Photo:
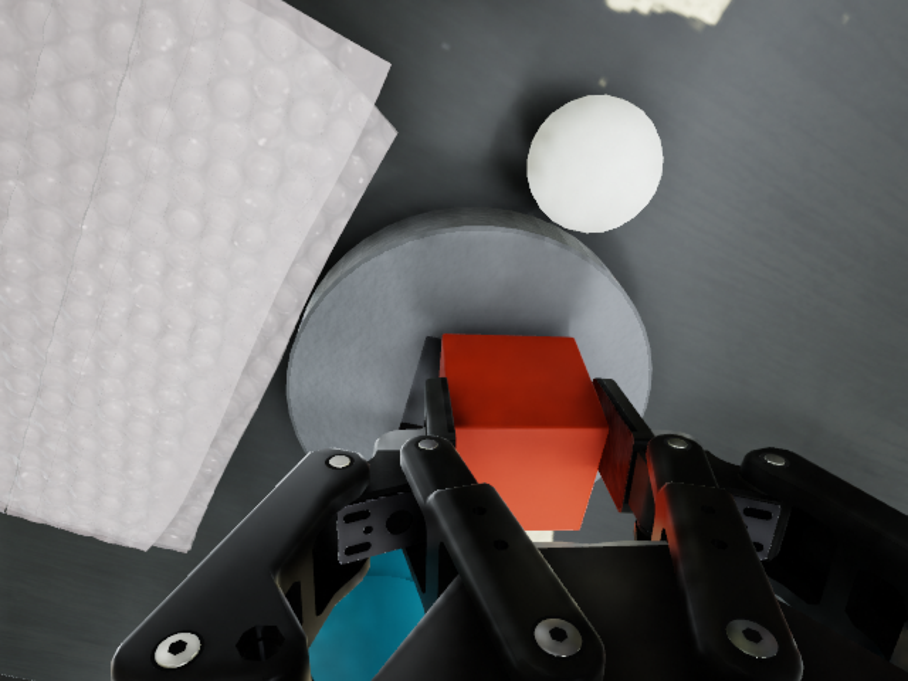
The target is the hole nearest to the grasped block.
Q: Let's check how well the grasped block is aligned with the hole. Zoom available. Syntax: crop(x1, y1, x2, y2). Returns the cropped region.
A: crop(290, 90, 720, 520)
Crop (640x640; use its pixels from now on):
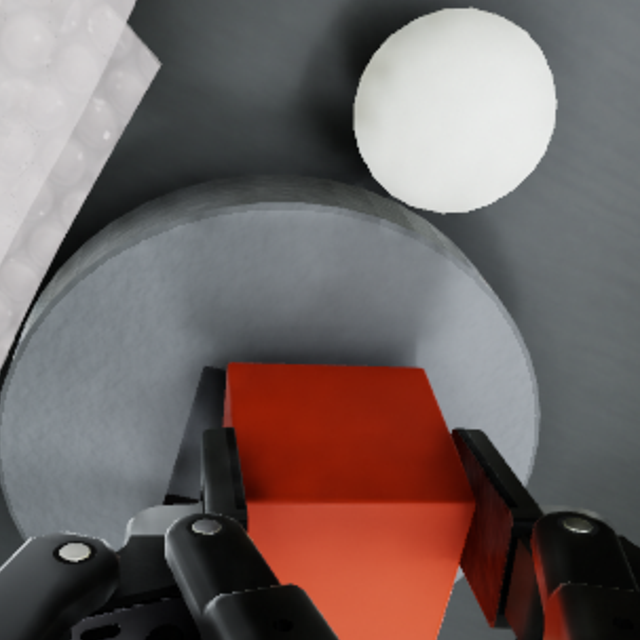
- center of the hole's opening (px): (271, 464)
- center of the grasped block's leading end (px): (315, 440)
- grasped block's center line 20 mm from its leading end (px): (327, 499)
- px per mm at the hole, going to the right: 4.1
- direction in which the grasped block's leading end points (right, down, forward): [-0.06, -0.57, 0.82]
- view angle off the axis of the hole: 36°
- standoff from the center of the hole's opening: 0.005 m
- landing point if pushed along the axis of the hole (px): (312, 429)
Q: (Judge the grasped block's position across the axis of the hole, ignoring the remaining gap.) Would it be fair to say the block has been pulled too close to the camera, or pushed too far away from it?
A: pulled
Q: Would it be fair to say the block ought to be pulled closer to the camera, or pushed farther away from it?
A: pushed
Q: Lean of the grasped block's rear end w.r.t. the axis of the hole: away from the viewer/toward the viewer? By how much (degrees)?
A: 6° away
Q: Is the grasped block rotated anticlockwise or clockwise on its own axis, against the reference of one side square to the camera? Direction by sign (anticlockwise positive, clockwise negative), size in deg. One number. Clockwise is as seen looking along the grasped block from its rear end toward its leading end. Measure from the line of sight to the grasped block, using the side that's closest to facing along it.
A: -15
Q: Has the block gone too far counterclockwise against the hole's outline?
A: Yes
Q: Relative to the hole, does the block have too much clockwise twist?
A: No.
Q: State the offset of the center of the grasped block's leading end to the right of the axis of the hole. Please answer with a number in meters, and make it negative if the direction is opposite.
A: 0.011
